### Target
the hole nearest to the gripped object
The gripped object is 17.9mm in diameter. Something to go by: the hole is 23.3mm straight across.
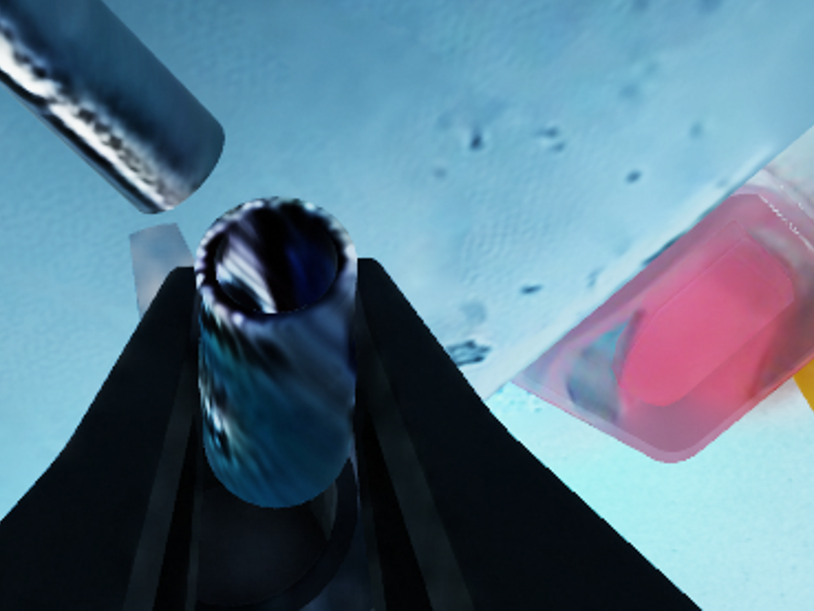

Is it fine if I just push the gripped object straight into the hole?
Not yet. Tilt the gripped object's back end 4° away from the camera, pivoting on its leading end. Move the gripped object 5.1 mm left and 5.7 mm towards the camera. Then guide it straight in.
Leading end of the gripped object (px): (278, 430)
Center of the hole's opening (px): (237, 494)
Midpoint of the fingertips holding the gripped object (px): (275, 301)
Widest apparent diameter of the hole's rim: 207 px
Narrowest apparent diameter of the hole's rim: 194 px
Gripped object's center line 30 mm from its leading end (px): (276, 272)
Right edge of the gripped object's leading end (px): (351, 425)
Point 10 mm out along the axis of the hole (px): (234, 443)
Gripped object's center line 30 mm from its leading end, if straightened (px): (276, 254)
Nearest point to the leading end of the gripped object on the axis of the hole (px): (236, 480)
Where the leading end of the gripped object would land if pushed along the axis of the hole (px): (278, 445)
